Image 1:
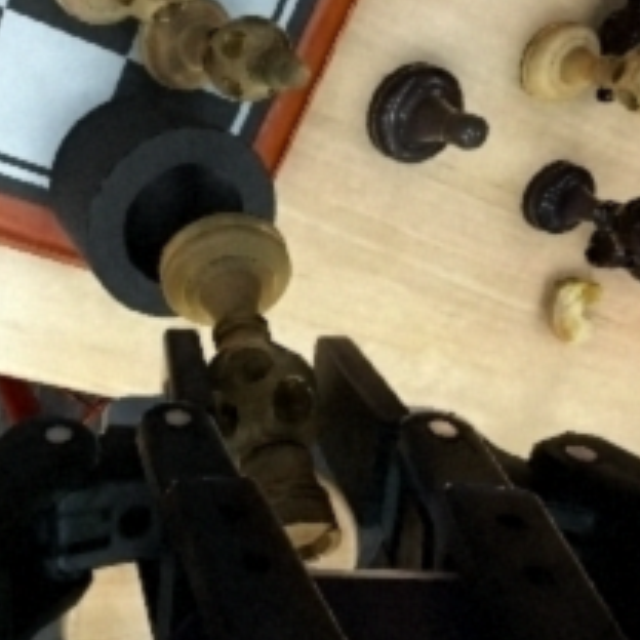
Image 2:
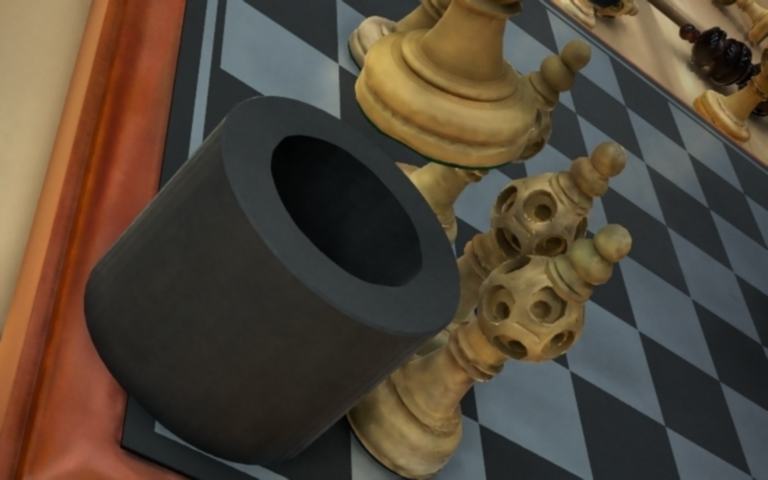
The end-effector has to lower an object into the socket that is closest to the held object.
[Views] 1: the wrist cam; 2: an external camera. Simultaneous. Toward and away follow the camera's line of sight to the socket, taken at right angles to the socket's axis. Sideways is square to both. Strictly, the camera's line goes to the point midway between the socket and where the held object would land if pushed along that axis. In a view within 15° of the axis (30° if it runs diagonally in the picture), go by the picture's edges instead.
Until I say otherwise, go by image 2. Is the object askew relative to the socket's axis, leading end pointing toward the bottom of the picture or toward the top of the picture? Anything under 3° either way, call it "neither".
Down

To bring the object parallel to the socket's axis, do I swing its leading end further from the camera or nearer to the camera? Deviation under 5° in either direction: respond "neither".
Nearer

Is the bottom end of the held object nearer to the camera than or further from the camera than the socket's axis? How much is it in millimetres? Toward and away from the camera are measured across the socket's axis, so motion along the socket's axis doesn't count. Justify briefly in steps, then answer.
Image 2: leading end at (439, 119), socket at (349, 209)
Image 1: leading end at (221, 258), socket at (185, 226)
Let g be the gap along the axis, d the offset away from image 2's camera, and s the offset downward in image 2
s ≈ -0.1 mm
In image 2 it looks 22.1 mm out along the axis: 0.88 g + 0.48 d = 22.1
In image 1 it looks 11.9 mm out along the axis: 0.5 g - 0.86 d + 0.11 s = 11.9
Solving: g = 24.8 mm, d = 0.6 mm
Answer: Further, 0.6 mm

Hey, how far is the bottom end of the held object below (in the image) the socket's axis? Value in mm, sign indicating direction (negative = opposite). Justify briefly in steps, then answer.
Leading end at (439, 119), socket at (349, 209)
Gap along the axis ≈ 24.9 mm
Pushed straight in, it lands at (350, 207)
Its miss has a component of 0.7 px toward the top of the picture
Scale that way ≈ 5.46 px/mm
Offset = 0.7 / 5.46 = 0.1 mm
Answer: -0.1
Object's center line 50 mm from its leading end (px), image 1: (267, 427)
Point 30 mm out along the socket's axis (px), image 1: (232, 268)
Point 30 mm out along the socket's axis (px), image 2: (458, 101)
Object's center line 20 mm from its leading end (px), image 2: (477, 18)
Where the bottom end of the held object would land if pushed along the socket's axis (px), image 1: (183, 225)
